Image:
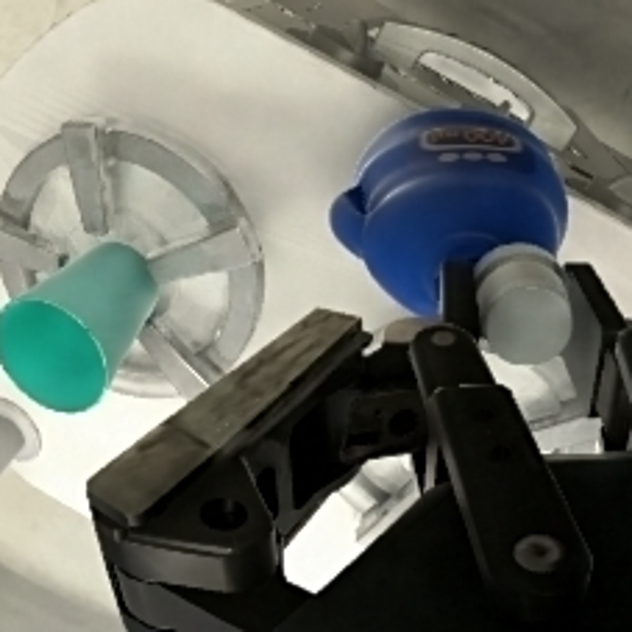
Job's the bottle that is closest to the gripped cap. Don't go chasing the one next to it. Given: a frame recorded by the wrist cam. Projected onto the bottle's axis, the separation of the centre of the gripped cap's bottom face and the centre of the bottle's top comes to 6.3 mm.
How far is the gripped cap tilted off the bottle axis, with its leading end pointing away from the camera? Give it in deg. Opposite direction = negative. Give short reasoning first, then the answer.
If it were straight, the gripped cap would be seen about 27° from end-on
It's seen about 19° from end-on
Its tail end leans 27 - 19 = 8° closer to the camera, so its leading end points farther from the camera
Final answer: 8

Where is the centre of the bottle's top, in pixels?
[472, 291]

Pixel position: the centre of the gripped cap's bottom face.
[516, 292]

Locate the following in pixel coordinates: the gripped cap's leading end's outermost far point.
[524, 339]
